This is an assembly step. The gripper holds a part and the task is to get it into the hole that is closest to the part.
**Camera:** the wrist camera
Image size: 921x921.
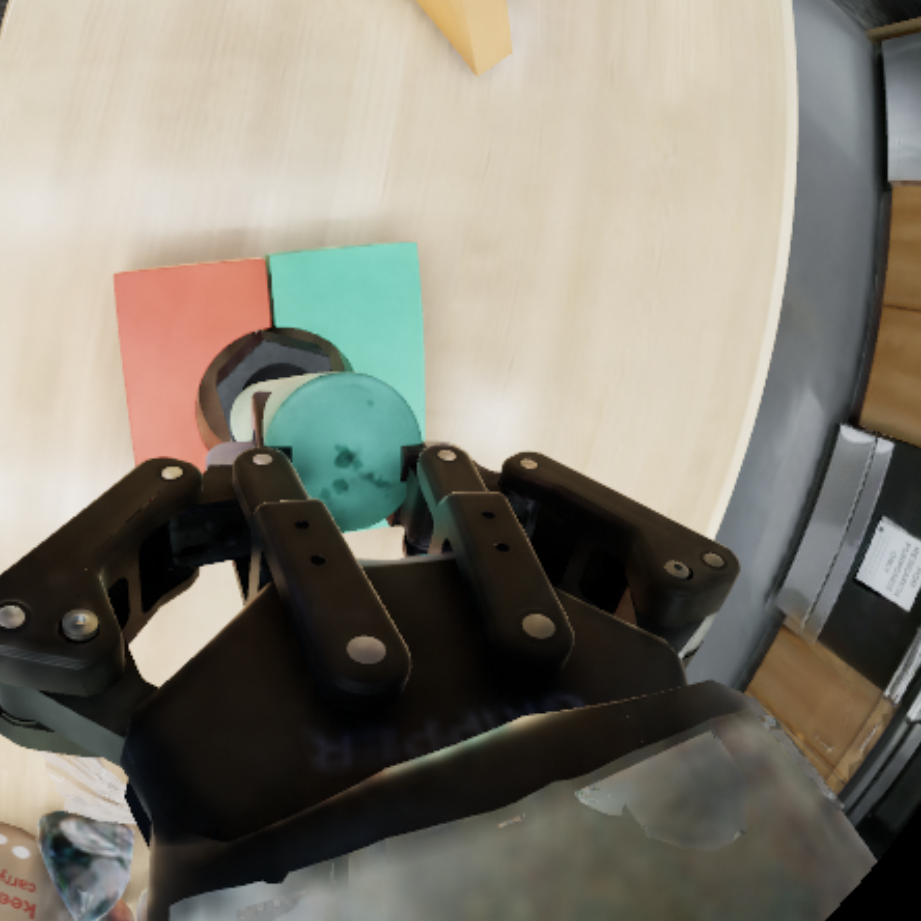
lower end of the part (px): (268, 419)
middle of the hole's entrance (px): (281, 403)
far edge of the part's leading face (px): (280, 455)
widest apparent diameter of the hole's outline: 82 px
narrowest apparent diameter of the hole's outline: 79 px
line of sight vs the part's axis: 7°
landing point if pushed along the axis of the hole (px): (267, 413)
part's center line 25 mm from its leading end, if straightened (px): (272, 435)
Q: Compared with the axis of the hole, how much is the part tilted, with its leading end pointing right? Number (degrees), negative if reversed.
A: -6
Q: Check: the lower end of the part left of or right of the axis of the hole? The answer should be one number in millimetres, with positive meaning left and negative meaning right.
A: 8
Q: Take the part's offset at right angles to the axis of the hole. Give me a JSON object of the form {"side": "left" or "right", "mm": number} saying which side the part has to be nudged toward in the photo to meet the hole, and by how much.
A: {"side": "right", "mm": 8}
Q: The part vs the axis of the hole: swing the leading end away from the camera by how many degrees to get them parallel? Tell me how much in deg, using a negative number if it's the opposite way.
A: -12
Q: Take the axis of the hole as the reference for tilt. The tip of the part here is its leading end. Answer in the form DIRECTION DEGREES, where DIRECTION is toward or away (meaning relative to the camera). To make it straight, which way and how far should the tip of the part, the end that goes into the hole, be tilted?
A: toward 12
